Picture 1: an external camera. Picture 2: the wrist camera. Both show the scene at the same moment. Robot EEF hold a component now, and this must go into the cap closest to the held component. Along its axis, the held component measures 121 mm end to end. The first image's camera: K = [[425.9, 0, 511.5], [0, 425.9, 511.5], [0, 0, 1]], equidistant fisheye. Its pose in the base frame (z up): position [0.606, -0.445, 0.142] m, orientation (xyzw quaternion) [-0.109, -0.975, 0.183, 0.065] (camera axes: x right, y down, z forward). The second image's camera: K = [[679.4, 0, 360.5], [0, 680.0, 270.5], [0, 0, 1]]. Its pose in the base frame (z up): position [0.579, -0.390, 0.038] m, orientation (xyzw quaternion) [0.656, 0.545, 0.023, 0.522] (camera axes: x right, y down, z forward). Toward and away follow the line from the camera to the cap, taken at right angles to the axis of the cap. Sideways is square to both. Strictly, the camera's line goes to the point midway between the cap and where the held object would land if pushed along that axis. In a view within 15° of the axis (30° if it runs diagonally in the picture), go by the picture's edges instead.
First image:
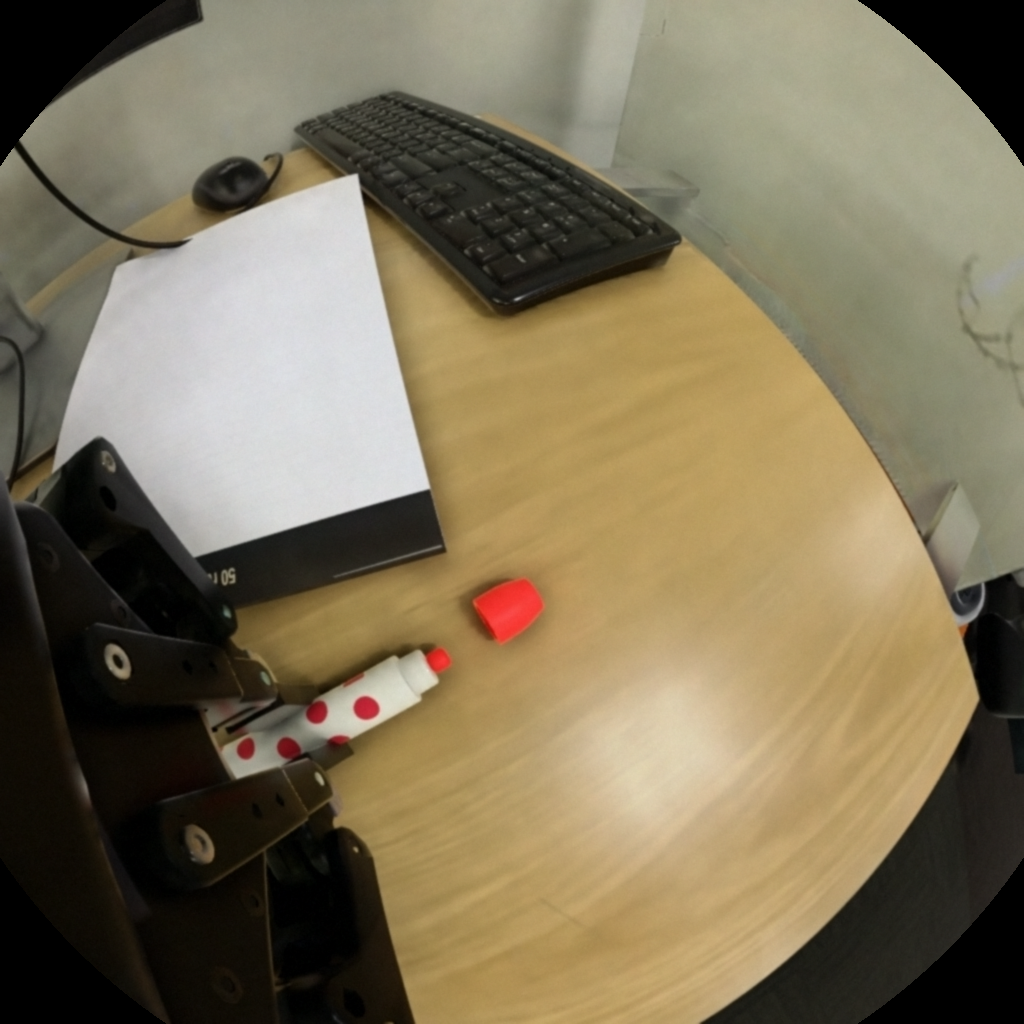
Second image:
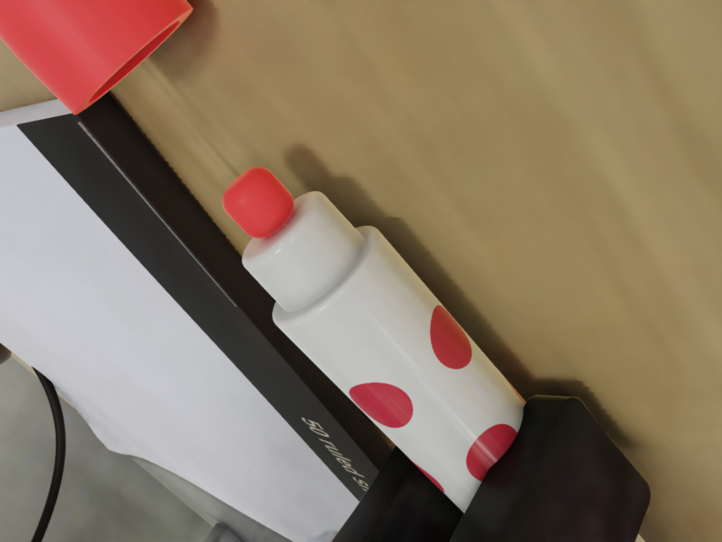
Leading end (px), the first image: (447, 654)
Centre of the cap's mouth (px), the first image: (486, 622)
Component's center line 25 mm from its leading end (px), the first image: (382, 692)
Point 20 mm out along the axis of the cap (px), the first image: (434, 653)
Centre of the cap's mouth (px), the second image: (134, 61)
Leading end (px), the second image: (237, 180)
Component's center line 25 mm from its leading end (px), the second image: (373, 327)
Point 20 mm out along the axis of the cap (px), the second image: (258, 196)
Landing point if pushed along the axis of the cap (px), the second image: (129, 63)
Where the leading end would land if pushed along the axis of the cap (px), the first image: (491, 628)
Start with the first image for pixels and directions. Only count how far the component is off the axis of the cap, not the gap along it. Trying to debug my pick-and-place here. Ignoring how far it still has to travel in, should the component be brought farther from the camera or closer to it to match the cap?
Farther
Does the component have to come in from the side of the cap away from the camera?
No
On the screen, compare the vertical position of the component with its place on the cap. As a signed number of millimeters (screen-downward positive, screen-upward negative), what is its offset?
+2 mm
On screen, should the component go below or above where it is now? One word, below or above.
above
